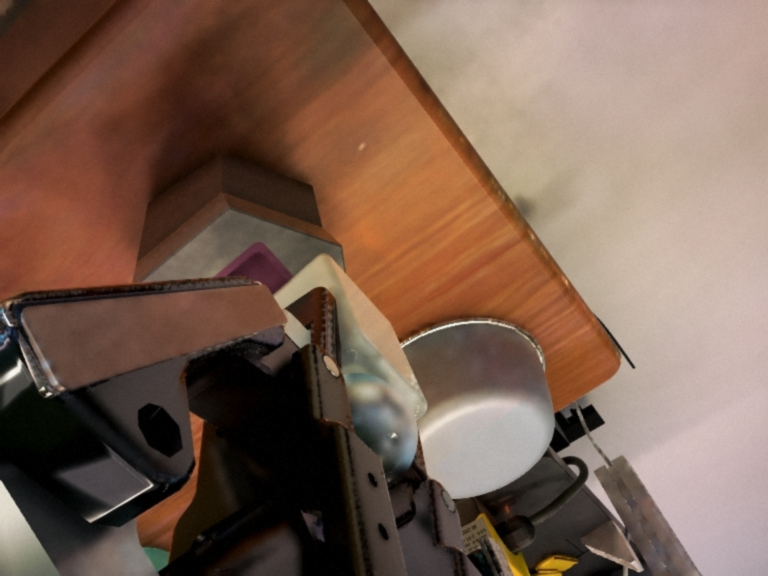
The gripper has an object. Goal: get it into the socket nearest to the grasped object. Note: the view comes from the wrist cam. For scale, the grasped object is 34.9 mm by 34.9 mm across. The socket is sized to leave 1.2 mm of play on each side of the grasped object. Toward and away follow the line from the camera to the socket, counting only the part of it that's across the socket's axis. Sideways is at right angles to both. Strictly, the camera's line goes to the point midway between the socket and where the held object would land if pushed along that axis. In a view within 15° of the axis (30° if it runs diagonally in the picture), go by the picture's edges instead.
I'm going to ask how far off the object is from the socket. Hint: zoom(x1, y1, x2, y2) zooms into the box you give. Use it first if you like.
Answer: zoom(130, 110, 500, 480)
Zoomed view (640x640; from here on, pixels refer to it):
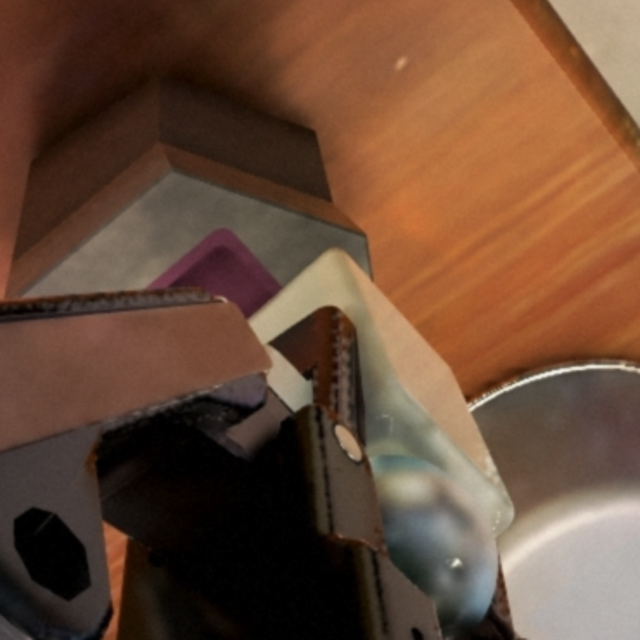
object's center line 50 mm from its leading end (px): (370, 496)
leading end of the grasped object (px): (326, 370)
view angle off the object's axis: 22.0°
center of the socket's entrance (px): (212, 366)
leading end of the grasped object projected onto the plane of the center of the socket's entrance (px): (298, 326)
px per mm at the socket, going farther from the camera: 4.6

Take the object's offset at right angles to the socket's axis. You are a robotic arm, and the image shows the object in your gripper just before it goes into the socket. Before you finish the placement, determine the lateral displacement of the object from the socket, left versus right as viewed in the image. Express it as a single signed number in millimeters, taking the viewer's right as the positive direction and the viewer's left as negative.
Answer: +19.2 mm

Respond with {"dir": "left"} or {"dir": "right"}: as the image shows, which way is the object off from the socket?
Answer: {"dir": "right"}
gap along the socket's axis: 26.0 mm

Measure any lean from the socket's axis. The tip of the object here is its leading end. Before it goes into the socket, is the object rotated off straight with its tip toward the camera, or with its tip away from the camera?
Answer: It's rotated with its tip away from the camera.
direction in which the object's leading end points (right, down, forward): [-0.23, -0.30, 0.93]
